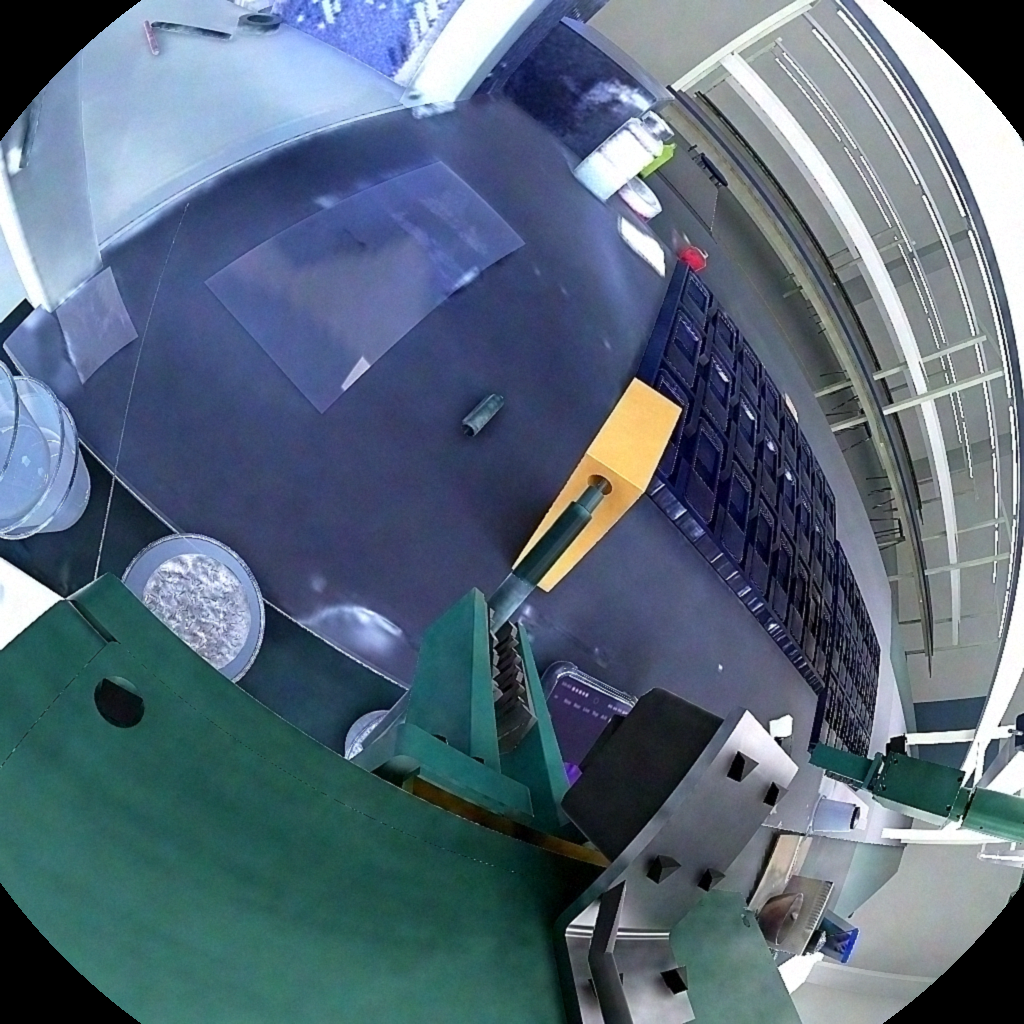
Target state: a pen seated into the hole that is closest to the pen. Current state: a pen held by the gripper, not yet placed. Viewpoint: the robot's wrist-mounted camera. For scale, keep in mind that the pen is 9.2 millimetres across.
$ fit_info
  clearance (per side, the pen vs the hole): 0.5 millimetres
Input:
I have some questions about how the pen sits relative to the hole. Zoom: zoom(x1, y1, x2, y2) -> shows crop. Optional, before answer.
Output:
zoom(530, 410, 680, 560)
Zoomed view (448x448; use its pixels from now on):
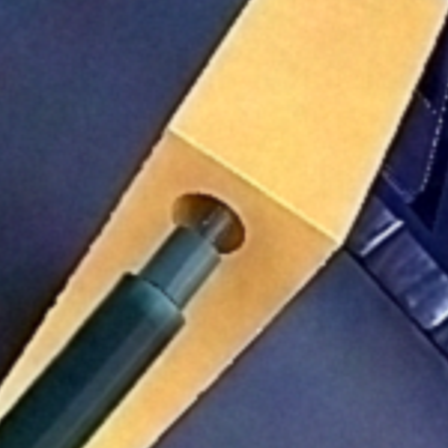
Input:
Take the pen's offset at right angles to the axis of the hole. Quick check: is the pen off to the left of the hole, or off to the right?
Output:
It's off to the right.
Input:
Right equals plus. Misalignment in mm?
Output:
1 mm
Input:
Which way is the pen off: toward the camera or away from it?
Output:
Toward the camera, 10 mm.
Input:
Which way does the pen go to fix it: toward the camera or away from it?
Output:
Away from the camera, 10 mm.
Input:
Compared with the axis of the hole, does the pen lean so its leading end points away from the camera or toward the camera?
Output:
toward
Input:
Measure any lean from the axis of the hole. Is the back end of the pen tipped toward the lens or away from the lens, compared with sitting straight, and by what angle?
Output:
Away from the lens, 21°
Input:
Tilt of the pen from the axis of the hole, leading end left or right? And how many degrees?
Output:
right, 8°
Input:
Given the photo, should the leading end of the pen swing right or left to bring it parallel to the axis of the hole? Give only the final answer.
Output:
left
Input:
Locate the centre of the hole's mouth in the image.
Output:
(207, 223)
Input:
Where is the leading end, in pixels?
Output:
(226, 210)
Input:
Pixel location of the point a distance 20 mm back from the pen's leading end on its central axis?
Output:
(120, 339)
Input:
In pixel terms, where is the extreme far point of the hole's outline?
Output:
(194, 246)
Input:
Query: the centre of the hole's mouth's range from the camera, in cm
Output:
16.3 cm
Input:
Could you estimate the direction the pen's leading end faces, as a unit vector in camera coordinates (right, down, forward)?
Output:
[0.65, -0.74, 0.16]
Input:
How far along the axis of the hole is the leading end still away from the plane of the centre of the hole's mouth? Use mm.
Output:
5 mm
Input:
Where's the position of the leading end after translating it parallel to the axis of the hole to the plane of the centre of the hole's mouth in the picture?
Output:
(242, 182)
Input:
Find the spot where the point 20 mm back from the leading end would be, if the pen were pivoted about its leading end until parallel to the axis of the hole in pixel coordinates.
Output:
(156, 331)
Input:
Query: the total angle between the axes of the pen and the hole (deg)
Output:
23°
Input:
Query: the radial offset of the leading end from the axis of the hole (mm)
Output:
10 mm
